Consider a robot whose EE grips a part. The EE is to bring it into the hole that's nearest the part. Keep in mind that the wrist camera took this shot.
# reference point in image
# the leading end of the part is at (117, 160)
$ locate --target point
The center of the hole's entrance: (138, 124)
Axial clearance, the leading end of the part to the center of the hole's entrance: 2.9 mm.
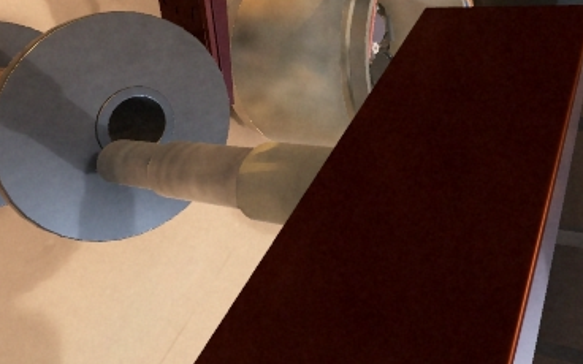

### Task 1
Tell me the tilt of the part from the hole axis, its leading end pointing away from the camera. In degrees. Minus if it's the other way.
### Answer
+1

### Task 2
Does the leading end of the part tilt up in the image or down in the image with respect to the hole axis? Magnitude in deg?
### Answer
0°

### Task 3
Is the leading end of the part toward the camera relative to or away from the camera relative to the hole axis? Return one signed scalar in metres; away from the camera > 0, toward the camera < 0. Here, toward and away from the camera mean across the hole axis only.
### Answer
-0.0048

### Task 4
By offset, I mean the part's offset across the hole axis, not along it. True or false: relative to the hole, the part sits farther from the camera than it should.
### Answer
False

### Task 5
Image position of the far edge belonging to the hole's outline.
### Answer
(165, 127)

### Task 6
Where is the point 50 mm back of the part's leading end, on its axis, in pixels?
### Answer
(287, 183)

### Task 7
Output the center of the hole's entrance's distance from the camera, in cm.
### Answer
13.8 cm

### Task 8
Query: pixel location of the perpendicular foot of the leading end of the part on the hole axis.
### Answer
(146, 124)

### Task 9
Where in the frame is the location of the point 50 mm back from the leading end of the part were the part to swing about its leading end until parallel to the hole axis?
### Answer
(289, 180)

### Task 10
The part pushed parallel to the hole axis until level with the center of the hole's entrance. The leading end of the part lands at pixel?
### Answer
(109, 159)
